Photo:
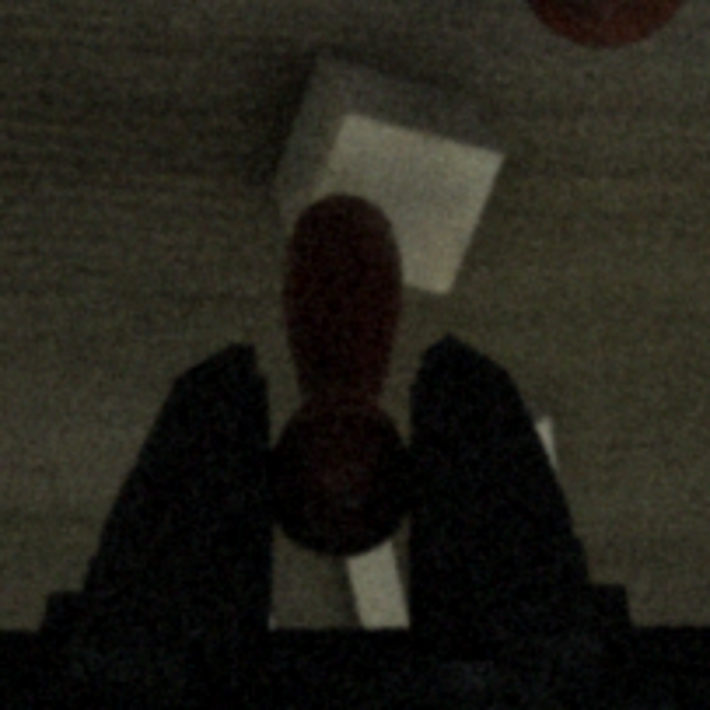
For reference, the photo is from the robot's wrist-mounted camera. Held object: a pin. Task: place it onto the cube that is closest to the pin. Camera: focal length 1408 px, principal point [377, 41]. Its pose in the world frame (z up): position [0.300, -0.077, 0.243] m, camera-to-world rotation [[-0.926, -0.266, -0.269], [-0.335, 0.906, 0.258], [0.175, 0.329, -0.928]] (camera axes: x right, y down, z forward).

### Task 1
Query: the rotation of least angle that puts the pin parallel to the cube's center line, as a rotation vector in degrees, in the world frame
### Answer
[3, -9, 0]
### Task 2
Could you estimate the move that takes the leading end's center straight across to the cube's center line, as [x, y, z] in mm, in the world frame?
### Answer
[-10.5, -3.8, 0.0]
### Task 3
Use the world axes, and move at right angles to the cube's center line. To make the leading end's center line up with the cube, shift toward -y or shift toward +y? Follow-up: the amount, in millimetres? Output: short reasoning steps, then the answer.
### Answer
Move to the right ≈ 10.6 mm, along [-0.78, -0.62, 0.00]
Move further from the camera ≈ 3.6 mm, along [-0.62, 0.78, 0.00]
y: 10.6 × -0.62 + 3.6 × 0.78 = -3.8 mm
Final answer: 3.8 mm -y
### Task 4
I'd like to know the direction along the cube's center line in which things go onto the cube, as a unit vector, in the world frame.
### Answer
[0.00, 0.00, -1.00]
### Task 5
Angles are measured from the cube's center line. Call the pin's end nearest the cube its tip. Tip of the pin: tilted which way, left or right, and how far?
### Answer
9° to the right
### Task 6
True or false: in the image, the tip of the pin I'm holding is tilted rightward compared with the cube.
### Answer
True
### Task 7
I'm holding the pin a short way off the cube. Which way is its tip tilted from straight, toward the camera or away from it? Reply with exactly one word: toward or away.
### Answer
away
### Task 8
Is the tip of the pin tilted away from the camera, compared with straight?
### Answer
Yes
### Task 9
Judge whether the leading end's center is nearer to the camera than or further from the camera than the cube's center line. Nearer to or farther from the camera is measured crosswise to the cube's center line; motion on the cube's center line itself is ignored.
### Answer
nearer
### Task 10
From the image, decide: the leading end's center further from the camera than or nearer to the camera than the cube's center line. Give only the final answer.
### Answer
nearer
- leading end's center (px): [343, 238]
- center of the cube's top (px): [399, 208]
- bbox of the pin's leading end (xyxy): [291, 191, 395, 284]
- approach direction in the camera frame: [-0.18, -0.33, 0.93]
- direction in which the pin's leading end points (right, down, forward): [-0.02, -0.33, 0.94]
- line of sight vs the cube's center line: 28°
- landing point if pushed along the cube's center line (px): [334, 213]
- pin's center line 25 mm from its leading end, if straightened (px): [368, 316]
